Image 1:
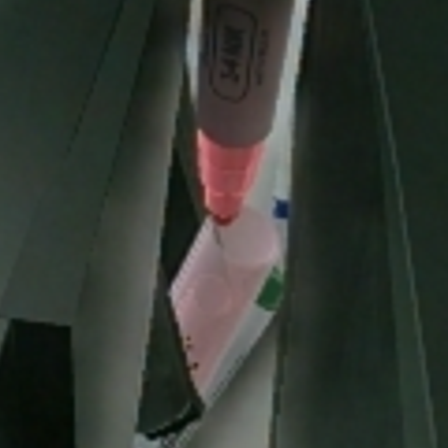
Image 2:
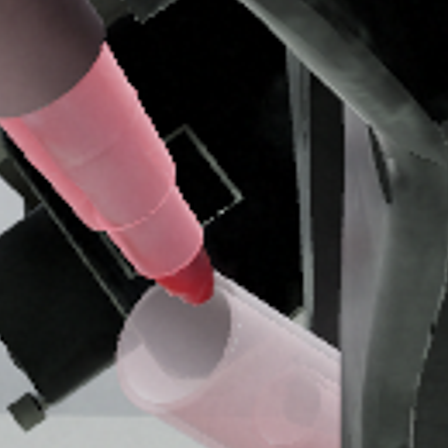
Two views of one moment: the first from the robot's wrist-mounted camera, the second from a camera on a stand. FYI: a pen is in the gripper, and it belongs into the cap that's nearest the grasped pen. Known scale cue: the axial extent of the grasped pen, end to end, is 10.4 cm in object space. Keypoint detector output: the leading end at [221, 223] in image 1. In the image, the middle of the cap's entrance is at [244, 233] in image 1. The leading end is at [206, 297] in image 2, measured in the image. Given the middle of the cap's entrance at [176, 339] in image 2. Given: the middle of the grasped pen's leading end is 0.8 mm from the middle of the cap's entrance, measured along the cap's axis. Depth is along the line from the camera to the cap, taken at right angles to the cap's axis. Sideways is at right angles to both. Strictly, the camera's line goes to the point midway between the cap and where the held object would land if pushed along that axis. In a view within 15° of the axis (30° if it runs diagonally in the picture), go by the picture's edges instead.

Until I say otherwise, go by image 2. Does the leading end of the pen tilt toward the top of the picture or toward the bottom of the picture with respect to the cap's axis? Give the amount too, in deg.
17 degrees down

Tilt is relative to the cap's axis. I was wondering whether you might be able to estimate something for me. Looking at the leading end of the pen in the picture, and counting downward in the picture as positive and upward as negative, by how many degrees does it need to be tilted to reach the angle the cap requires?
-17°

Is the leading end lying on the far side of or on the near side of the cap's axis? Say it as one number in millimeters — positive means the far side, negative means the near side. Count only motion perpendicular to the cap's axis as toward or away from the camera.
-1.1

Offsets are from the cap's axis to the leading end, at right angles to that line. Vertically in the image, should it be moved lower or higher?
Lower

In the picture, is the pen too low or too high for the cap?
It's too high in the picture.
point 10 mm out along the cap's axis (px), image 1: [267, 191]
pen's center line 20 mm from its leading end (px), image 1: [230, 145]
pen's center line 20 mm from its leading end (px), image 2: [82, 123]
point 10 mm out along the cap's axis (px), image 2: [98, 290]
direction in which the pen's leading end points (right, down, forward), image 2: [0.44, 0.62, 0.66]
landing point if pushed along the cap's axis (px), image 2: [211, 301]
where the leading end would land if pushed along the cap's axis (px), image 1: [219, 226]

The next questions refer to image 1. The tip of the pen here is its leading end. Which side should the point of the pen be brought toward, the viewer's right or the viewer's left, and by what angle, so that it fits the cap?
The viewer's left, 11°
